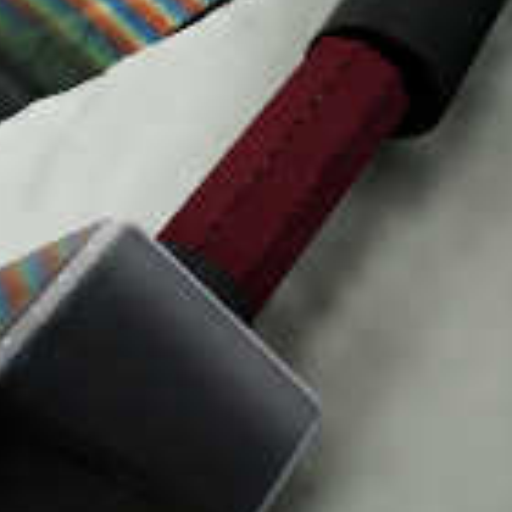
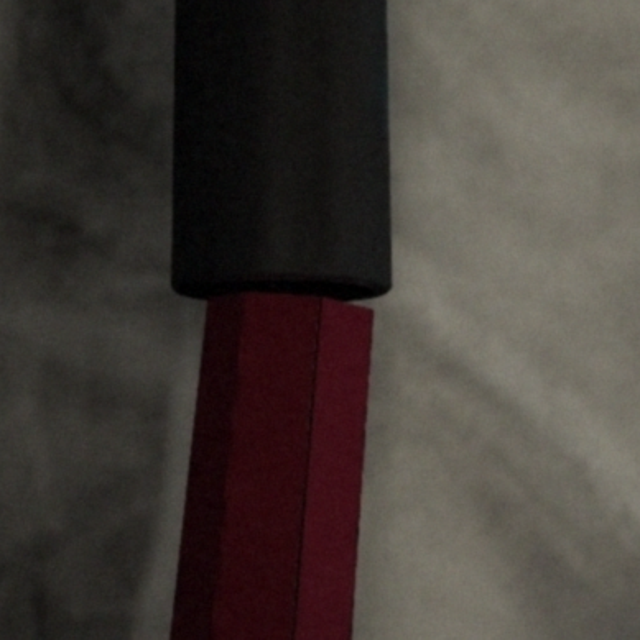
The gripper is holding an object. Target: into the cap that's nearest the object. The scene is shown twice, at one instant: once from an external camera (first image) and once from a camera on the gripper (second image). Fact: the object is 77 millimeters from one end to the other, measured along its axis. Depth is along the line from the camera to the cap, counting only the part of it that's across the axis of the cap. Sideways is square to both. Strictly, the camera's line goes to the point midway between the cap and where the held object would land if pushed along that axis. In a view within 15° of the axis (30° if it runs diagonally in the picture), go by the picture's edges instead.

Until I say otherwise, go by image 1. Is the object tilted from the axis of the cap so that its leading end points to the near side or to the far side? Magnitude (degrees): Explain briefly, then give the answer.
If it were straight, the object would be seen about 52° from end-on
It's seen about 56° from end-on
Its rear end leans 56 - 52 = 4° to the far side, so its leading end points to the near side
So: 4° to the near side
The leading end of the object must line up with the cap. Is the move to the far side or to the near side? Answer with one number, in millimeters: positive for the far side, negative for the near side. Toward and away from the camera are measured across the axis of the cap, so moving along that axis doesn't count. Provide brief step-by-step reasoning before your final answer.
Image 1: leading end at [357, 80], cap at [373, 84]
Image 2: leading end at [294, 309], cap at [283, 292]
Let g be the gap along the axis, d the offset away from image 1's camera, and s the offset to the right in image 1
s ≈ -1.7 mm
In image 1 it looks 0.4 mm out along the axis: 0.78 g + 0.62 d = 0.4
In image 2 it looks 0.8 mm across the axis (right is positive): -0.97 d + 0.24 s = 0.8
Solving: g = 1.5 mm, d = -1.2 mm
So: 1.2
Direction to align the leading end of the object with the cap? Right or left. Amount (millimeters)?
1.7 mm right
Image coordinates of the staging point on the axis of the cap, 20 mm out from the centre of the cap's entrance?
[285, 226]
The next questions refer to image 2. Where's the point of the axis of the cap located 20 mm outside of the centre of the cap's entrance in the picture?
[283, 557]
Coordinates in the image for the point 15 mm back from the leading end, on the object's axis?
[275, 516]
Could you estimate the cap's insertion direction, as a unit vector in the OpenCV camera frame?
[-0.01, -1.00, 0.10]
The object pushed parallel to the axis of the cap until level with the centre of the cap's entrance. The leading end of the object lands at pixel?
[294, 289]
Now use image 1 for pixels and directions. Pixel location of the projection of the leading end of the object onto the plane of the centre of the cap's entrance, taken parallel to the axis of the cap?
[364, 70]
